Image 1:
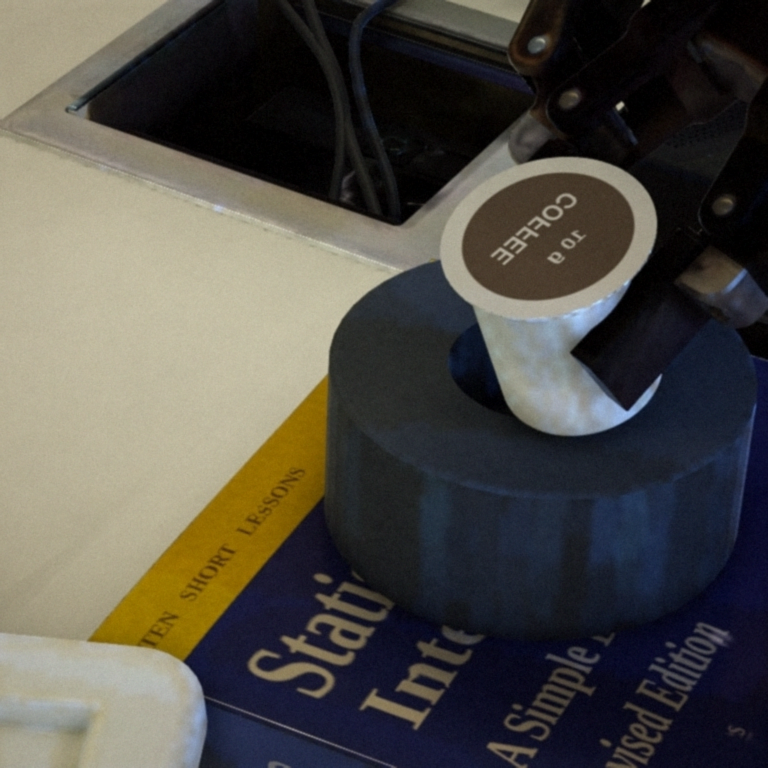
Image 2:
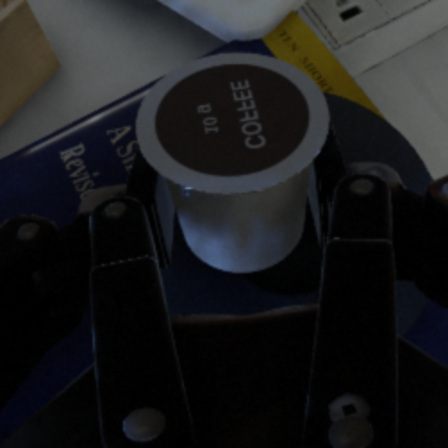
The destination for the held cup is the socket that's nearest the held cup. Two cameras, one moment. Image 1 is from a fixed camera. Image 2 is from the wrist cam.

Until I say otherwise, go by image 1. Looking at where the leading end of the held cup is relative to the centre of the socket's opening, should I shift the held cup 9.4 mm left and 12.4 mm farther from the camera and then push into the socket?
No. Swing the held cup's top 13.0° right and 13.8° farther from the camera, pivoting on its lower end. Then make that move, and push it straight in.

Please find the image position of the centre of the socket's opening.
[543, 364]

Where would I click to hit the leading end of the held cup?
[582, 375]

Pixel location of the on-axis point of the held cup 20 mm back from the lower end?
[568, 317]

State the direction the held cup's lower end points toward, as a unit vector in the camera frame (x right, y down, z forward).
[0.21, 0.65, 0.73]

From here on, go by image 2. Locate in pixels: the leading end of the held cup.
[243, 221]

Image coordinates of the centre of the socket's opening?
[292, 226]

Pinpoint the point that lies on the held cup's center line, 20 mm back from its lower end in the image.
[239, 181]

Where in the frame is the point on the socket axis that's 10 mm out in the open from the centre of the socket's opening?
[294, 217]

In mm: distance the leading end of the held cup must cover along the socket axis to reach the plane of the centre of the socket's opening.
6.7 mm

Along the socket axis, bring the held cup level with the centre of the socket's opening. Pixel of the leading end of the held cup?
[243, 226]

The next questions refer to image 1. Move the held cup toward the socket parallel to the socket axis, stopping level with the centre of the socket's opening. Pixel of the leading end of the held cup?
[580, 399]
